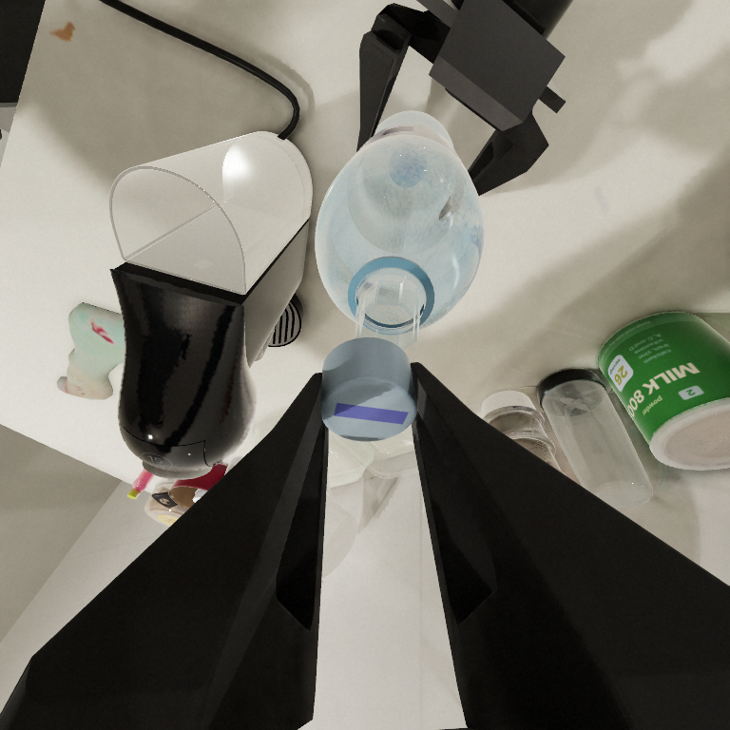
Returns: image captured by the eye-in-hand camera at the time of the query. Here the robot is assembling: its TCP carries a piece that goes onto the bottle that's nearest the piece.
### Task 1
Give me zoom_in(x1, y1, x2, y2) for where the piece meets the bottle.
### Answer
zoom_in(250, 260, 430, 440)
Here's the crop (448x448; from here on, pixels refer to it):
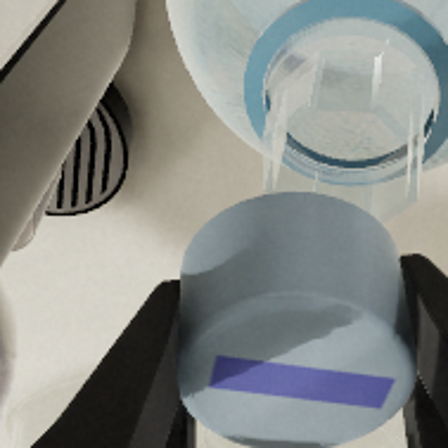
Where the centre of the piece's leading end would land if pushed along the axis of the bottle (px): (302, 216)
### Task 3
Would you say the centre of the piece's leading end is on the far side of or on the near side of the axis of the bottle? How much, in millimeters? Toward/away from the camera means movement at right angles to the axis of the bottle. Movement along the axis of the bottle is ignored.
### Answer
Far side, 8.8 mm
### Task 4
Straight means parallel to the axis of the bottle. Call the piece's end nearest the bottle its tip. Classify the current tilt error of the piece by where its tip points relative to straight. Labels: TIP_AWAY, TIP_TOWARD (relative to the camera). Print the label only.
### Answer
TIP_AWAY
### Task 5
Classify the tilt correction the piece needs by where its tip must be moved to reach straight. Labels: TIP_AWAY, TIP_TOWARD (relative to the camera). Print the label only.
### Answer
TIP_TOWARD
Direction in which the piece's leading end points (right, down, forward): [-0.04, -0.66, 0.75]
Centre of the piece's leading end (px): (291, 280)
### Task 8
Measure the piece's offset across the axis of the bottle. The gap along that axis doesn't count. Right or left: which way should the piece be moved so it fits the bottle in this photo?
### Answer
right
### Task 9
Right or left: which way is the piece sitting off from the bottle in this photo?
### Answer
left
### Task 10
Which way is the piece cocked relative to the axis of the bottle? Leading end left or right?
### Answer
Left
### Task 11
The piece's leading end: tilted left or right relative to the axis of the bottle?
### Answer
Left
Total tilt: 9 degrees
